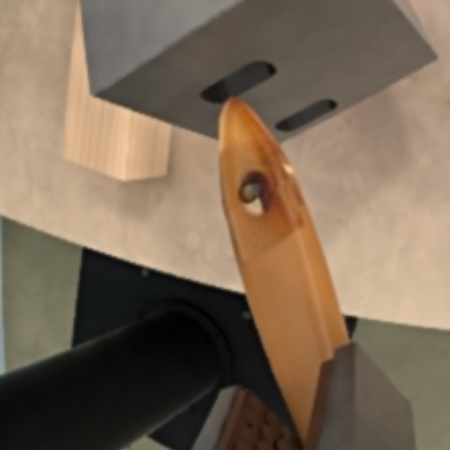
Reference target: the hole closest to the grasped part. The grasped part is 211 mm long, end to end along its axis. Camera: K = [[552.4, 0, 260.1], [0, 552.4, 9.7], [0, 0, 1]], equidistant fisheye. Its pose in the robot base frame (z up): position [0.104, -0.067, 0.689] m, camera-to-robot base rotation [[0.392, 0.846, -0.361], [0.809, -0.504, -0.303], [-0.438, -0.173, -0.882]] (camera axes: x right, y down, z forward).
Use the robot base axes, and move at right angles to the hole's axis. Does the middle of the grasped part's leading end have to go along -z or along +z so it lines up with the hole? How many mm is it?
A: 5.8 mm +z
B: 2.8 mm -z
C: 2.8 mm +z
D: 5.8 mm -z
D

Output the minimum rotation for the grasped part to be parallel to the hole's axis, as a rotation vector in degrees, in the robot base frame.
[1, 11, -6]

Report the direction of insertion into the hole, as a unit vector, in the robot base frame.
[-0.97, 0.00, -0.24]

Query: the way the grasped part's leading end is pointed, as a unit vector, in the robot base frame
[-0.90, -0.10, -0.43]

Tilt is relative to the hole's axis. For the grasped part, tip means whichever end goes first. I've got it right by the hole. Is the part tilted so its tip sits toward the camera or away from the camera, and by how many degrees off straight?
Tip away from the camera, 12.9°

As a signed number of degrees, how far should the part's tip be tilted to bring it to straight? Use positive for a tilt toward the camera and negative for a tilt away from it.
+12.9°

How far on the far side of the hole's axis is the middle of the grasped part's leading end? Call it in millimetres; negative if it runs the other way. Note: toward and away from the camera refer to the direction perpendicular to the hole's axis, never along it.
-5.2

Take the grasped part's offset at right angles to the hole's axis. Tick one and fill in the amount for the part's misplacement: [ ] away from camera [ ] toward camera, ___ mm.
Toward camera, 5.2 mm
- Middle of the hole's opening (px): (238, 83)
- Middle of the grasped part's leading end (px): (232, 99)
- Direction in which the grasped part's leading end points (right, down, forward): [-0.25, -0.63, 0.73]
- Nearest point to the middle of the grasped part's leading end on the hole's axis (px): (244, 104)
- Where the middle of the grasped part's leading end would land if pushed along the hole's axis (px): (225, 77)
